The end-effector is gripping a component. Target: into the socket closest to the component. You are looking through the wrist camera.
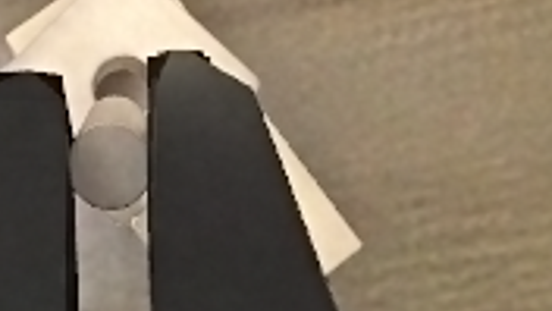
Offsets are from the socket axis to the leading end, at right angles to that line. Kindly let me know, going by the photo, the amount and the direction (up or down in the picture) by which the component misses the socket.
Down, 6 mm

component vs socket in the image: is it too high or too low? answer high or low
low

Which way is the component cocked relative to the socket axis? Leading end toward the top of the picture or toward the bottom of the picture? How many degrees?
up, 9°

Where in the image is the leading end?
(115, 128)

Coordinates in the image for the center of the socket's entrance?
(124, 87)

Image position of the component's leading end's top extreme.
(114, 95)

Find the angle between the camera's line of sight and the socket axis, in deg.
6°

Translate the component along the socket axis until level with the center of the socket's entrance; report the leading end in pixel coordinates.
(115, 130)

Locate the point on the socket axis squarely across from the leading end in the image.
(124, 83)
